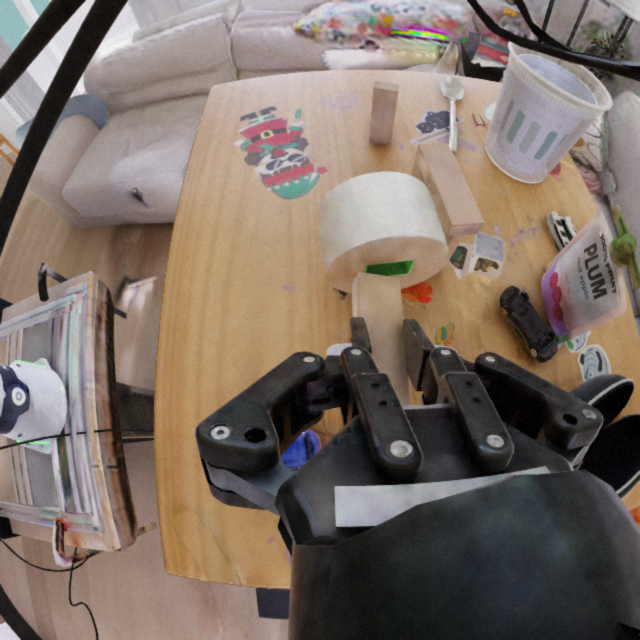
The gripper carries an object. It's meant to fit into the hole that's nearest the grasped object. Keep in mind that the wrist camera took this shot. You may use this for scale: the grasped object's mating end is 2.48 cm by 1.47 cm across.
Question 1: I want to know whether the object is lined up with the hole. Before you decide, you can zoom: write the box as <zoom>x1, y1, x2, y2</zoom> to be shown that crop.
<zoom>300, 200, 480, 380</zoom>
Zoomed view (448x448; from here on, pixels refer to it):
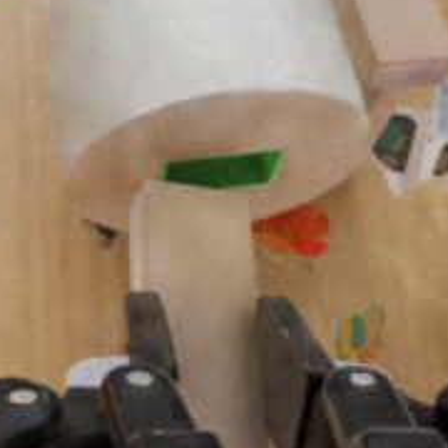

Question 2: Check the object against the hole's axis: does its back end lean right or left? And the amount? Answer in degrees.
6 degrees left

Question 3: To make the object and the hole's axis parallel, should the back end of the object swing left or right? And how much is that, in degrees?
6 degrees right

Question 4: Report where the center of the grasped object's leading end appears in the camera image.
(187, 201)

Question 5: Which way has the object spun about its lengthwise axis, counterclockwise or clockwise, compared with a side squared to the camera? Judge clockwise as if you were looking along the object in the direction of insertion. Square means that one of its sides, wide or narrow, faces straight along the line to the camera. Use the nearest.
clockwise

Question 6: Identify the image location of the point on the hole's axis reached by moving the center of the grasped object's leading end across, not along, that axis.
(230, 217)

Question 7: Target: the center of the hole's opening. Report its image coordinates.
(220, 173)

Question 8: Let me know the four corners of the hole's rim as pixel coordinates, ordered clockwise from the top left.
(167, 163), (282, 150), (268, 182), (162, 195)

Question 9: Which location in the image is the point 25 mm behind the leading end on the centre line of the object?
(193, 298)

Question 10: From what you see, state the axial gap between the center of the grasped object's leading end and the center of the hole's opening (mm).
12

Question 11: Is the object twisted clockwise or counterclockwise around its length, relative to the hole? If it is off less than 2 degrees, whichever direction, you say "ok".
clockwise

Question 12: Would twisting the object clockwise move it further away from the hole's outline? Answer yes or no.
Yes

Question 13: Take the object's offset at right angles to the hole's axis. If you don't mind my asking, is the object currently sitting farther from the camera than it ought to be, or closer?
closer

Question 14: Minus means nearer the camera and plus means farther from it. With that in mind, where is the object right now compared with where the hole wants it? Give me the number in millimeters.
-16 mm

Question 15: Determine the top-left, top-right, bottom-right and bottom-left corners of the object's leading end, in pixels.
(145, 177), (247, 192), (225, 223), (128, 211)

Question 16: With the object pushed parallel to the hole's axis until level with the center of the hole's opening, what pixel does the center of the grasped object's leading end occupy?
(178, 155)

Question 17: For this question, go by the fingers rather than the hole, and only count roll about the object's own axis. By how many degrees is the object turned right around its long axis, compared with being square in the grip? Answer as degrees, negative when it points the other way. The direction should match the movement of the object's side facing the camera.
+10

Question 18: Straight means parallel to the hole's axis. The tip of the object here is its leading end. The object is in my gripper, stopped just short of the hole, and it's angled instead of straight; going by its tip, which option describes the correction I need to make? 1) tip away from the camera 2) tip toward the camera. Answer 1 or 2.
2

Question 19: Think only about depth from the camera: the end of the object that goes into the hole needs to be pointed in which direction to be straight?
Toward the camera
